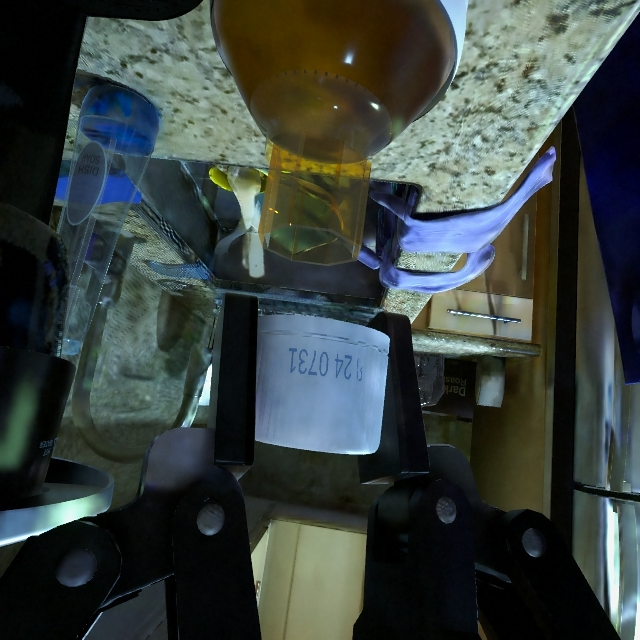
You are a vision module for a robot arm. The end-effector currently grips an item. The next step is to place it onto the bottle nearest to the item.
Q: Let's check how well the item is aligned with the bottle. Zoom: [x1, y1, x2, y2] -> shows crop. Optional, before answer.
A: [140, 150, 510, 520]
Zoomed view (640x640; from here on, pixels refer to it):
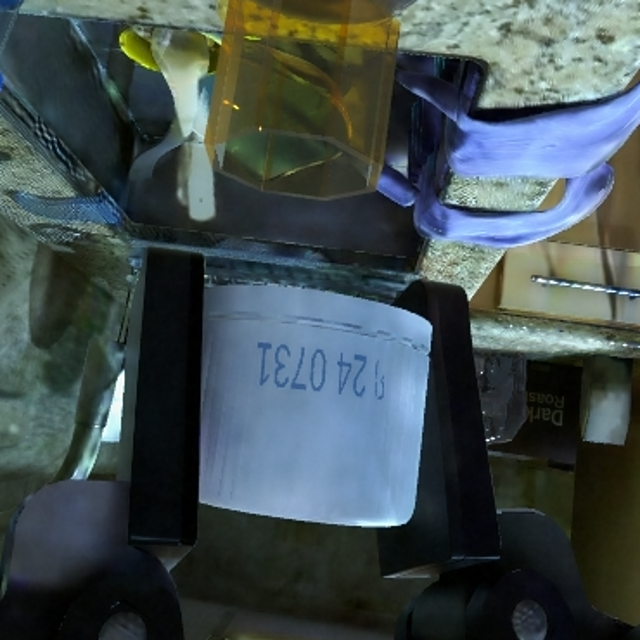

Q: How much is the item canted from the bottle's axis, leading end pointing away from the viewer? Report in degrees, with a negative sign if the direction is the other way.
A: -1

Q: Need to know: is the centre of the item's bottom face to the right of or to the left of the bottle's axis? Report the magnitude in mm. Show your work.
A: Leading end at [314, 312], bottle at [293, 168]
Gap along the axis ≈ 20.4 mm
Pushed straight on, it lands at [335, 166]
Its miss has a component of 41.1 px to the right
Scale that way ≈ 7.3 px/mm
Offset = 41.1 / 7.3 = 5.6 mm
Answer: right, 5.6 mm

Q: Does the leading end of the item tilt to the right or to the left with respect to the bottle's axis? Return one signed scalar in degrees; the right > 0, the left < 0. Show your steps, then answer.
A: Leading end at [314, 312]
20 mm back along its center line: [293, 469]
If it were straight, that would be at [291, 469]
The difference has a component of 1.9 px to the right
At about 8.05 px/mm, that's 1.9 / 8.05 = 0.2 mm
Its rear end leans asin(0.2 / 20) = 1° that way, so its leading end points to the left
Answer: -1

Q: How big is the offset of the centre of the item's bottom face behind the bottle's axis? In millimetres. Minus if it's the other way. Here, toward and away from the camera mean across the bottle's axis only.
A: -3.1

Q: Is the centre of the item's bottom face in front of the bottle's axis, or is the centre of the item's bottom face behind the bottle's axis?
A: in front

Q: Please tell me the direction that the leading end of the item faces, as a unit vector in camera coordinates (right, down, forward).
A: [0.13, -0.97, 0.20]
